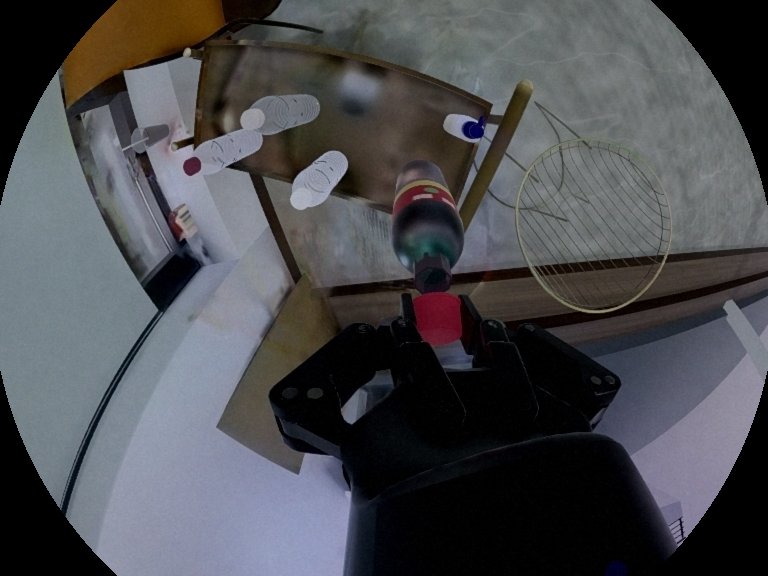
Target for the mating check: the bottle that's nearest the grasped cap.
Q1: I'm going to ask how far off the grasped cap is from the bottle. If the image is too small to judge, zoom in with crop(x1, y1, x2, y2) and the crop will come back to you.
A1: crop(400, 260, 500, 360)
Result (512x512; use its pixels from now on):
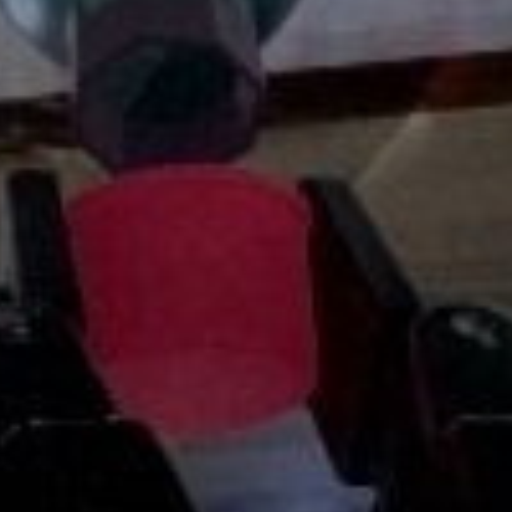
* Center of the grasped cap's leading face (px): [179, 235]
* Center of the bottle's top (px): [166, 114]
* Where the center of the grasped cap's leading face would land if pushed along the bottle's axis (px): [169, 144]
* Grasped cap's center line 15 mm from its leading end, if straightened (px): [188, 326]
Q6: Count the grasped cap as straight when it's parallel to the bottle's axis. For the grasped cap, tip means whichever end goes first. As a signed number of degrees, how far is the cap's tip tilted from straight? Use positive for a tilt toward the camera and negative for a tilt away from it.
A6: +18°
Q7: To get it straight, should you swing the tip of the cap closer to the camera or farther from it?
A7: farther
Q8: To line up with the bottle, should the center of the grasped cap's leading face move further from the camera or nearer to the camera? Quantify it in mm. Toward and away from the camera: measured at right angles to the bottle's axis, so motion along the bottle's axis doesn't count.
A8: 4.9 mm nearer
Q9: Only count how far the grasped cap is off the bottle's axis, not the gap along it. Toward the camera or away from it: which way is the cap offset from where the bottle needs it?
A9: Away
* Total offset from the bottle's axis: 4.9 mm
